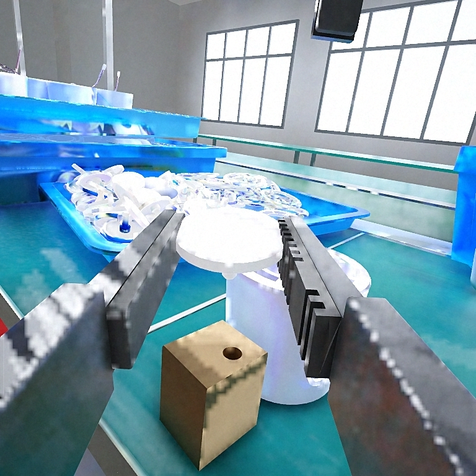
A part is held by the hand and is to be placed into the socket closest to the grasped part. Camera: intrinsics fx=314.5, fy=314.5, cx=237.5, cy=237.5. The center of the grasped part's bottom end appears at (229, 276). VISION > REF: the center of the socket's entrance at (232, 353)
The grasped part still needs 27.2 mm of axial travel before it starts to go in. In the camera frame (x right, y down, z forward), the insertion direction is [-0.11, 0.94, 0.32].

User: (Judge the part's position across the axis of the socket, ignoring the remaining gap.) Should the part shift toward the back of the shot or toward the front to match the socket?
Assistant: Toward the front
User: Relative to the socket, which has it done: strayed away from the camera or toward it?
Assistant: away
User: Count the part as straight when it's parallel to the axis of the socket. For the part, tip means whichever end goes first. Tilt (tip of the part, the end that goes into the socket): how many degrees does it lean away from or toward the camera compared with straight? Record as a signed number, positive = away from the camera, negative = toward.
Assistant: 11.0°
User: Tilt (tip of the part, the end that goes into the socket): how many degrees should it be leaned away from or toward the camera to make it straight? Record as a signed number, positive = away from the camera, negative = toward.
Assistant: -11.0°
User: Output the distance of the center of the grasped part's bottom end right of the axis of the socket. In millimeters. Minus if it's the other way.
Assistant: -4
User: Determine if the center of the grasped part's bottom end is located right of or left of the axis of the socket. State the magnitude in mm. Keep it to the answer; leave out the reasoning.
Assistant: left, 4 mm
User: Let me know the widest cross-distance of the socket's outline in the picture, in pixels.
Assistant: 19 px
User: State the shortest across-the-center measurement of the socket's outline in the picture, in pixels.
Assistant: 13 px
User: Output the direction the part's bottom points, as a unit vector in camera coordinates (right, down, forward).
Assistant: [-0.05, 0.87, 0.49]
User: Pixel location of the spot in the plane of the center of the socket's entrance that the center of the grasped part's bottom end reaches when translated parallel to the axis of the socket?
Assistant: (221, 348)
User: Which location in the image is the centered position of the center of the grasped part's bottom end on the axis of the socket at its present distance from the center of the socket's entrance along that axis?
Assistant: (241, 280)
